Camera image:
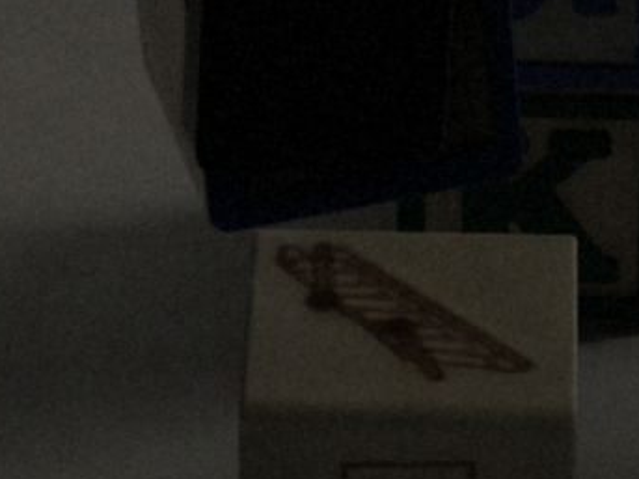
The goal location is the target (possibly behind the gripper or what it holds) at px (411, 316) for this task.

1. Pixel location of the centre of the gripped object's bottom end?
(330, 127)

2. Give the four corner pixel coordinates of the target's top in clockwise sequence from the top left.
(252, 222), (580, 228), (579, 415), (236, 407)

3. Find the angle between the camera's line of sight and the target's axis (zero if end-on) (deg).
55°

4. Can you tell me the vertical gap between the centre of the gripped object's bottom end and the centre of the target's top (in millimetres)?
22 mm

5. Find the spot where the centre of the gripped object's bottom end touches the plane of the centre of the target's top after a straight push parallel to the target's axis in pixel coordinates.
(331, 326)

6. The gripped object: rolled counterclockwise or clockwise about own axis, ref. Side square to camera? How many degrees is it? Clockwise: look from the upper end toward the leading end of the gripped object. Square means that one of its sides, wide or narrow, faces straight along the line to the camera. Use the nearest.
Counterclockwise, 10°

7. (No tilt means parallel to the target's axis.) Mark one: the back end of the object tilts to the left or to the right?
left

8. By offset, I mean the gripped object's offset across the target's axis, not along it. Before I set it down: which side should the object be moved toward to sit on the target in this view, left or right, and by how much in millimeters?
Right, 7 millimeters

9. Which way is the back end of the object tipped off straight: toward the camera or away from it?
The back end is tipped away from the camera.

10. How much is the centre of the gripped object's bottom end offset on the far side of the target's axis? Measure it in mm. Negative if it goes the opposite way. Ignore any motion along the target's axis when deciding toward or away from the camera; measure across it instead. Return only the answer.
-2

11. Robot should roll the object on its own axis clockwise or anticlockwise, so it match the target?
clockwise

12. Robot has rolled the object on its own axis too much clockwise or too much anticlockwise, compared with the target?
anticlockwise
